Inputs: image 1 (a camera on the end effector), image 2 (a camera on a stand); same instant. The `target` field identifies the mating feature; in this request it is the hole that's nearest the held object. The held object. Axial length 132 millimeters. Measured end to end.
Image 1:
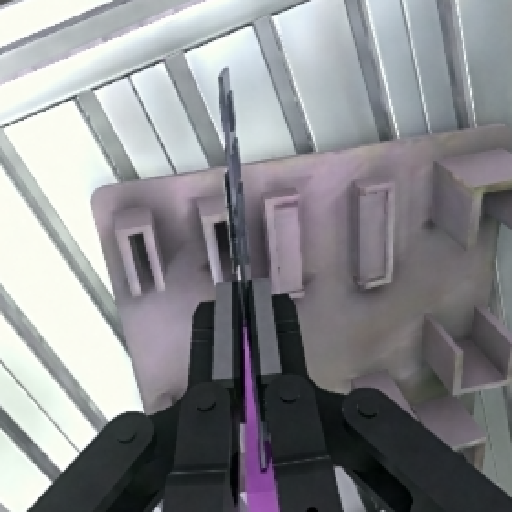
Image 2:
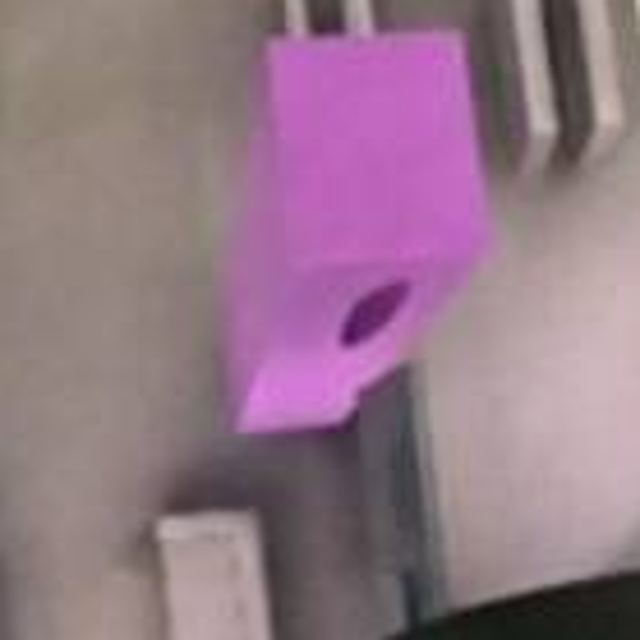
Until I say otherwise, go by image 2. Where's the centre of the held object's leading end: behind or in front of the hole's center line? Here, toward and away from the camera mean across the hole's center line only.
in front
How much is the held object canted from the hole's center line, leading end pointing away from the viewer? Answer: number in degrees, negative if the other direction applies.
-4
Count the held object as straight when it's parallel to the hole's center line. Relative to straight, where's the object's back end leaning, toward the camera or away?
It's leaning away from the camera.
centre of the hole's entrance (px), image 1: (263, 439)
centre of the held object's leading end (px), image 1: (263, 438)
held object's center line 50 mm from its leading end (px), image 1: (252, 326)
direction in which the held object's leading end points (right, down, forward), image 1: [0.07, 0.91, 0.42]
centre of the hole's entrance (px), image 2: (370, 317)
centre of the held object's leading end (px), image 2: (385, 376)
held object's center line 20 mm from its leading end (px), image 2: (405, 572)
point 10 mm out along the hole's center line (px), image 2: (381, 409)
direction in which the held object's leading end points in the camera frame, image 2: [-0.10, -0.99, 0.04]
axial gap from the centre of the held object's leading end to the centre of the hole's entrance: 0.008 m
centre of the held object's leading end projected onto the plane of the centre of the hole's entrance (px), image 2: (376, 304)
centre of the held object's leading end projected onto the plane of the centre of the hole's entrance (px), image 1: (265, 451)
